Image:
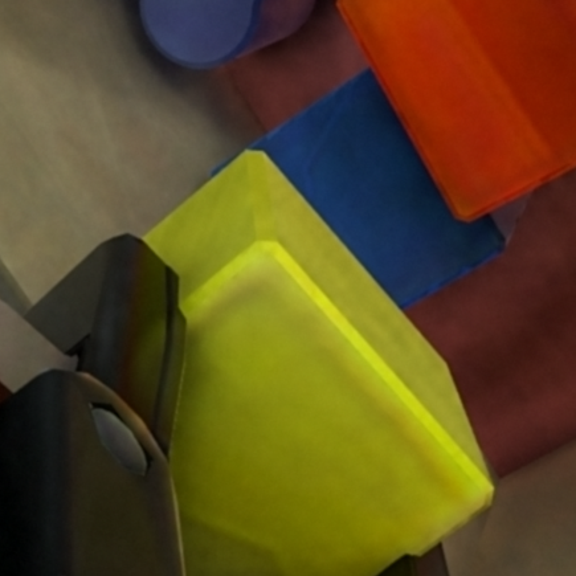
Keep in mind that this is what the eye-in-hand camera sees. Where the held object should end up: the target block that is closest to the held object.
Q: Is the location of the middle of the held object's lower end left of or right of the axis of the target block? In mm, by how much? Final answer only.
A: 0.1 mm right
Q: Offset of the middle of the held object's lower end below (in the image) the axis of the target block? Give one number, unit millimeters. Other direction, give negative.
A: +2.0
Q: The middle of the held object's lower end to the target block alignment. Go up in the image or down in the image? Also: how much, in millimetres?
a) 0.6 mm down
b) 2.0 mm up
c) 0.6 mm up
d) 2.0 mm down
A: b
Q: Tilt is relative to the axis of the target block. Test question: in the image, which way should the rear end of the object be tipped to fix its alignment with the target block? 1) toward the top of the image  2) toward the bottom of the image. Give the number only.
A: 1
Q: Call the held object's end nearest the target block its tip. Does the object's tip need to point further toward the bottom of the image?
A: Yes
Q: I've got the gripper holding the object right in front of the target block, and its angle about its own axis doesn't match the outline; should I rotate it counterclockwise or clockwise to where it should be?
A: Rotate it 5° clockwise.
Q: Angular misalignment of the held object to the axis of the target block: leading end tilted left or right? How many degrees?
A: 16° left
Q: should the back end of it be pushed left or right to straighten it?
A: left
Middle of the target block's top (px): (353, 211)
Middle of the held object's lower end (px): (236, 354)
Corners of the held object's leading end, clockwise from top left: (18, 338), (254, 140), (453, 369), (220, 544)
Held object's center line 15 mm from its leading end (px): (240, 418)
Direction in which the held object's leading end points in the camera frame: [0.03, -0.43, 0.90]
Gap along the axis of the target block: 59.7 mm
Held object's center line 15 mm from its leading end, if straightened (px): (193, 401)
